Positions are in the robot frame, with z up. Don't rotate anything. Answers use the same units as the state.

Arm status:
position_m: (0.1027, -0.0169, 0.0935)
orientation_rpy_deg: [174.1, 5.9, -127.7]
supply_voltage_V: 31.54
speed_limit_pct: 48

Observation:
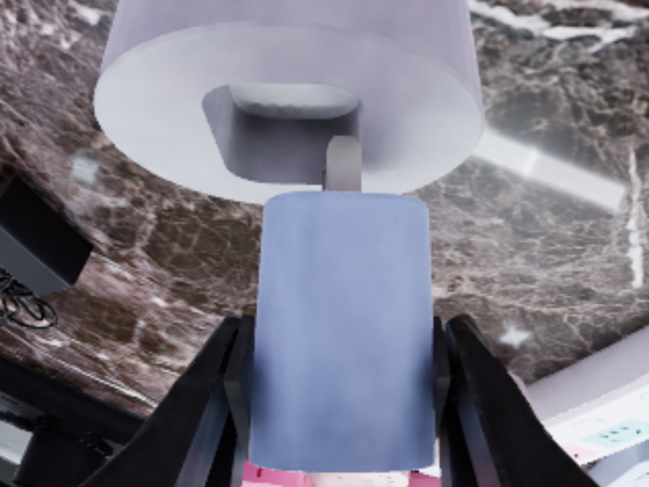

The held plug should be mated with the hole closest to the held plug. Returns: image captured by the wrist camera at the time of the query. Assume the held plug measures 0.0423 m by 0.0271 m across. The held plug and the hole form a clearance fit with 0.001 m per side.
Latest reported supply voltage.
31.54 V
